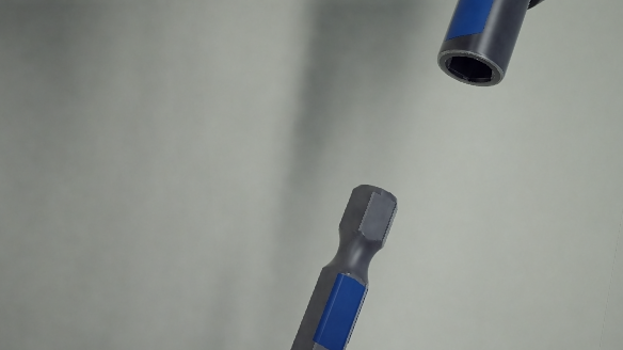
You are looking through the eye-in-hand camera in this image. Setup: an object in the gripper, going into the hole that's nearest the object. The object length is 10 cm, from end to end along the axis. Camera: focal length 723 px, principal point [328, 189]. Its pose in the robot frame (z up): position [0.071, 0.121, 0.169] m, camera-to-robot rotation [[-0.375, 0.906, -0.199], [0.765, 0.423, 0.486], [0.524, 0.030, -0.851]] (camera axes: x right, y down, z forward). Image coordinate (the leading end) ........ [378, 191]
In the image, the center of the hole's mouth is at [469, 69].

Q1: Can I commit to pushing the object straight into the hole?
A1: No. Move the object 0.0063 m to the right and 0.0020 m further from the camera. Then guide it straight in.

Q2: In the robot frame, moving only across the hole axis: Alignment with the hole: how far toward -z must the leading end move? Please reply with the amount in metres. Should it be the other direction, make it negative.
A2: -0.0020

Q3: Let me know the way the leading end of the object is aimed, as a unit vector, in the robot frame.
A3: [-1.00, 0.00, -0.03]

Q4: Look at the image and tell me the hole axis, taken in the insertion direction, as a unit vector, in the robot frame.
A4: [-1.00, 0.00, -0.04]

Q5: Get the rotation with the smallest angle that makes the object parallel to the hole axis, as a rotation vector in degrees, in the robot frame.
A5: [0, -1, 0]
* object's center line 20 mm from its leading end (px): [325, 329]
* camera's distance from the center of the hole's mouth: 11.0 cm
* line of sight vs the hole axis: 64°
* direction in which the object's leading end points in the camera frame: [0.36, -0.91, 0.22]
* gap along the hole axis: 0.0227 m
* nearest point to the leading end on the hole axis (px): [419, 210]
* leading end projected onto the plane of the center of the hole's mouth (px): [430, 50]
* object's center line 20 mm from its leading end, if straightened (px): [327, 329]
